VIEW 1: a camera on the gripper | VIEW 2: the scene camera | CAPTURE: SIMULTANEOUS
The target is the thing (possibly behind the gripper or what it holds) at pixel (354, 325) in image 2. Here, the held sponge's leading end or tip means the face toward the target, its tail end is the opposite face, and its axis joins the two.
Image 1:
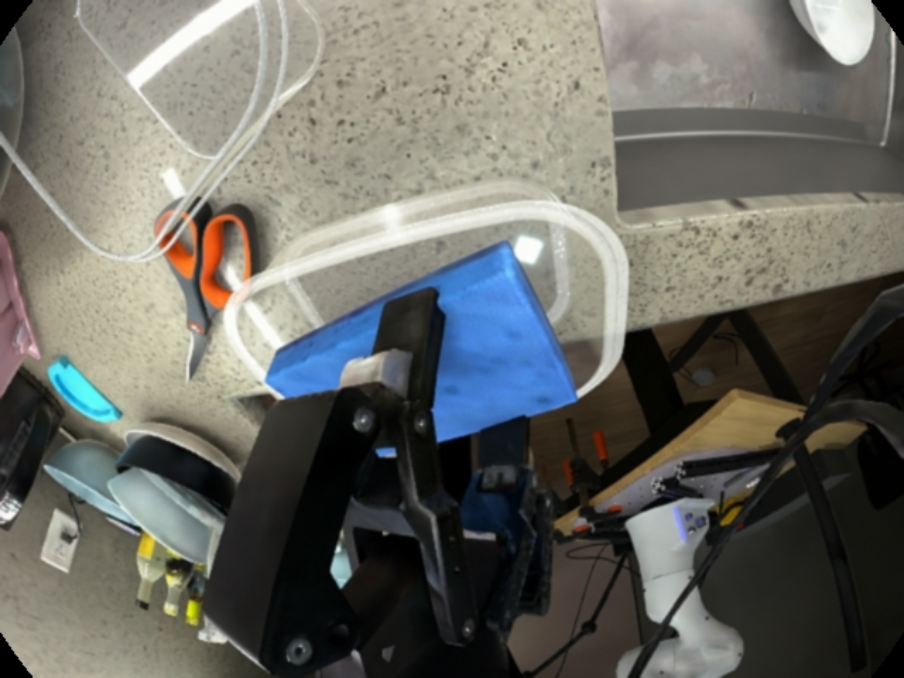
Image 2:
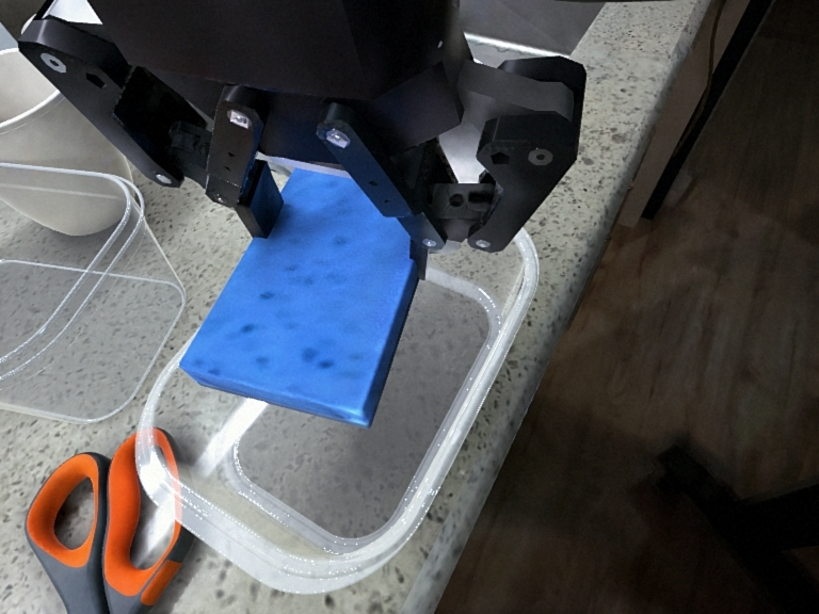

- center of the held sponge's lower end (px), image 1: (421, 357)
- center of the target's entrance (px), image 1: (420, 358)
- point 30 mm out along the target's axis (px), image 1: (417, 411)
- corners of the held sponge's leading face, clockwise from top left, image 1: (276, 348), (507, 236), (569, 365), (372, 427)
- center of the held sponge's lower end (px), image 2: (332, 292)
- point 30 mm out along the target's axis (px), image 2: (342, 287)
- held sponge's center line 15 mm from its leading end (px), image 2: (325, 271)
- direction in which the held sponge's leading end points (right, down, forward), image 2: [0.06, 0.54, 0.84]
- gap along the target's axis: 0.0117 m
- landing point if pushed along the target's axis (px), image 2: (337, 306)
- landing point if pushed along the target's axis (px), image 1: (422, 338)
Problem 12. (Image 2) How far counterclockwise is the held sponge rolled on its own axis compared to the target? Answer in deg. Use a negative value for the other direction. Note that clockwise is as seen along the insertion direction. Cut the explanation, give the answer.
14
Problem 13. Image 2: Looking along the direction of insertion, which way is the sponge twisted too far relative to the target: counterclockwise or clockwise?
counterclockwise
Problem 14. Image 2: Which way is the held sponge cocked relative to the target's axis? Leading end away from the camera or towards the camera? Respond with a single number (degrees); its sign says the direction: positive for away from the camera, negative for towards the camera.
1
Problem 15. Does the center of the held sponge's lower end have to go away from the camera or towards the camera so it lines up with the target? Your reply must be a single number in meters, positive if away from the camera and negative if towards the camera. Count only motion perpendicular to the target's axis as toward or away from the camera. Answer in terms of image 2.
-0.0129
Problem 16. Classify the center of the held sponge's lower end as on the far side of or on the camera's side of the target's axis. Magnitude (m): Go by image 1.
camera's side, 0.0136 m
